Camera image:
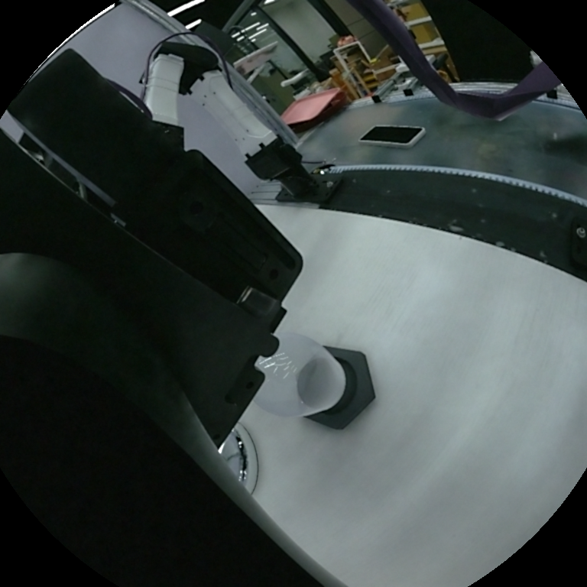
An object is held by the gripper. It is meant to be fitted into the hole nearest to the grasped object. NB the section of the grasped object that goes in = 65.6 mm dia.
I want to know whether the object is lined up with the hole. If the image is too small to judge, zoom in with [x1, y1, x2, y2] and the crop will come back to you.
[230, 300, 380, 450]
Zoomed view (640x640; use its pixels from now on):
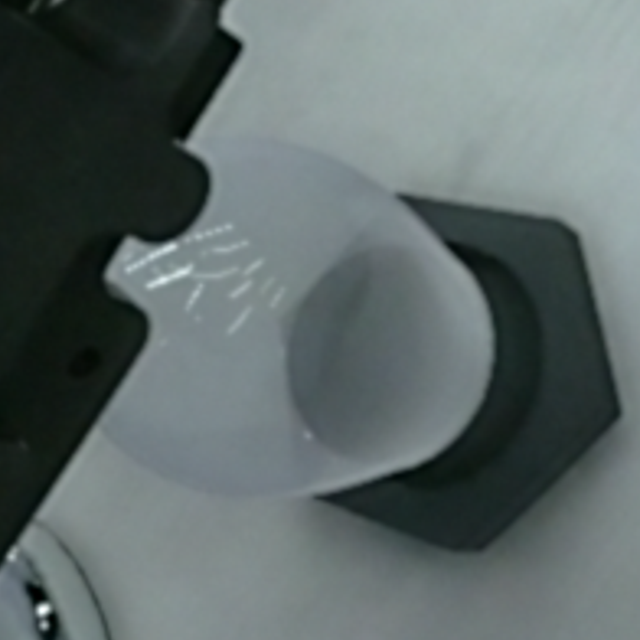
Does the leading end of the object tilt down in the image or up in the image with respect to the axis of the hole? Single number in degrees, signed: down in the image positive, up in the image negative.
-1
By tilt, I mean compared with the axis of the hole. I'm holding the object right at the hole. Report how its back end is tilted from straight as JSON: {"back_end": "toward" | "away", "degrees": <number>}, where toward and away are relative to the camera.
{"back_end": "toward", "degrees": 4}
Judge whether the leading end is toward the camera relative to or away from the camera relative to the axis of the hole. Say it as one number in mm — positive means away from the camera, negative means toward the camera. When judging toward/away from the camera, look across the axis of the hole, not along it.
9.1
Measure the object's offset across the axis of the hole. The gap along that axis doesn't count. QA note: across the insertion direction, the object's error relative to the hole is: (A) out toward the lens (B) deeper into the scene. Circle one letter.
B
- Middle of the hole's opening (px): (424, 362)
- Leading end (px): (381, 353)
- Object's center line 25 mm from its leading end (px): (332, 339)
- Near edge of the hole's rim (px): (536, 396)
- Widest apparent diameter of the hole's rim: 253 px
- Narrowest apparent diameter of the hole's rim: 218 px
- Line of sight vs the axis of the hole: 31°
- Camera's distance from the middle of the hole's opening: 26.7 cm
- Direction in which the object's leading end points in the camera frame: [0.56, 0.43, 0.71]
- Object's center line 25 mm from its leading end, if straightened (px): (327, 335)
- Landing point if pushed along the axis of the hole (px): (395, 357)
